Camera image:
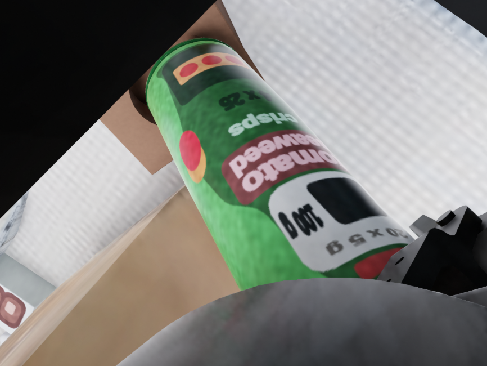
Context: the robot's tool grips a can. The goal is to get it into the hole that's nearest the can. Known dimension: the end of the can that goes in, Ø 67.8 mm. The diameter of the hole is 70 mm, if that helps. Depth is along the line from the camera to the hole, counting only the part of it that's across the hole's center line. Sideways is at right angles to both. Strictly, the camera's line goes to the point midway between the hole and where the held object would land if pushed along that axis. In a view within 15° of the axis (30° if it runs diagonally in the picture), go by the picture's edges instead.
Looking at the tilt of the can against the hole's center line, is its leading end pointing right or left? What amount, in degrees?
left, 3 degrees
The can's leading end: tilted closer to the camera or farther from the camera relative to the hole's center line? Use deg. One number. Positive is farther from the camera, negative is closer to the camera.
-9
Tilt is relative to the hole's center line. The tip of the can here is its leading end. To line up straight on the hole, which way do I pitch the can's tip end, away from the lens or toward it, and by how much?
Away from the lens, 9°
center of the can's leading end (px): (195, 84)
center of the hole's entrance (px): (180, 83)
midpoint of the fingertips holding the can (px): (358, 313)
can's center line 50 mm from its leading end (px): (223, 126)
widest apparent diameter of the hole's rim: 103 px
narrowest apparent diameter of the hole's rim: 91 px
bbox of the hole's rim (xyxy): [128, 34, 229, 127]
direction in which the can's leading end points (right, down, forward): [-0.34, -0.50, 0.80]
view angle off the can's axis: 35 degrees
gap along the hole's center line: 13.4 mm
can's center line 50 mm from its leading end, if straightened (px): (214, 119)
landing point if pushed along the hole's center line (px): (190, 77)
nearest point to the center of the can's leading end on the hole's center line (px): (184, 91)
